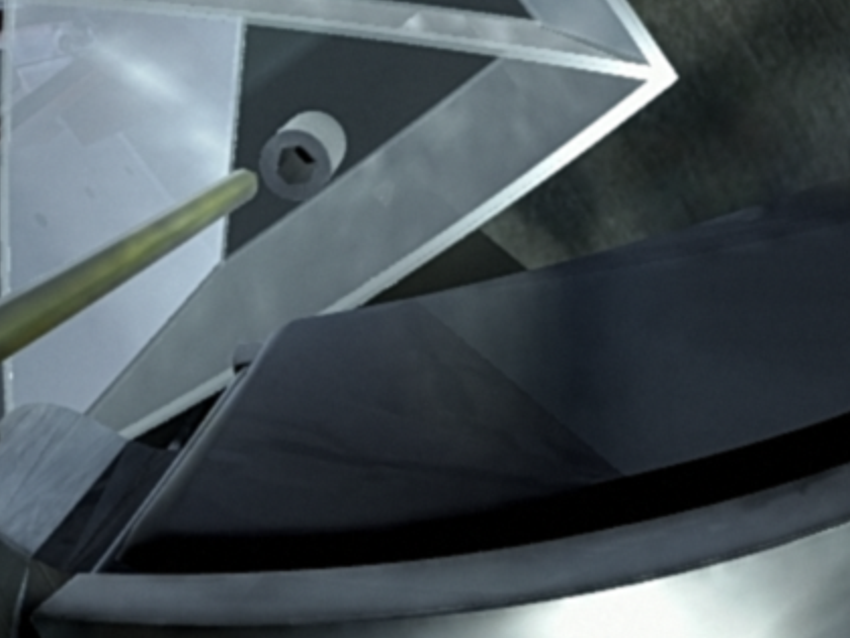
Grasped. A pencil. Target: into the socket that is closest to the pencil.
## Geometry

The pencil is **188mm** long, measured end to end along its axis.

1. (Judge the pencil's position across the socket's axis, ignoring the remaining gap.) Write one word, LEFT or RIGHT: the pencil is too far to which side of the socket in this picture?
LEFT
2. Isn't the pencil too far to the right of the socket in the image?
No
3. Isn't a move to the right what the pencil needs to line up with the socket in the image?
Yes
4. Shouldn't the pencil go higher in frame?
No
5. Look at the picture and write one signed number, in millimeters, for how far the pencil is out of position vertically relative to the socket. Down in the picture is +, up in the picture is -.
-5.0 mm
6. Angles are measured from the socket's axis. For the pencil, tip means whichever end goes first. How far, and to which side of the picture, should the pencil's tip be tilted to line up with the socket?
6° to the left
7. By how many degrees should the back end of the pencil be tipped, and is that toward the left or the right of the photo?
6°, toward the right.
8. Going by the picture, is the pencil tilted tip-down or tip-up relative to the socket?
tip-down
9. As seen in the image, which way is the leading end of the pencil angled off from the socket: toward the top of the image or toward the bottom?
bottom
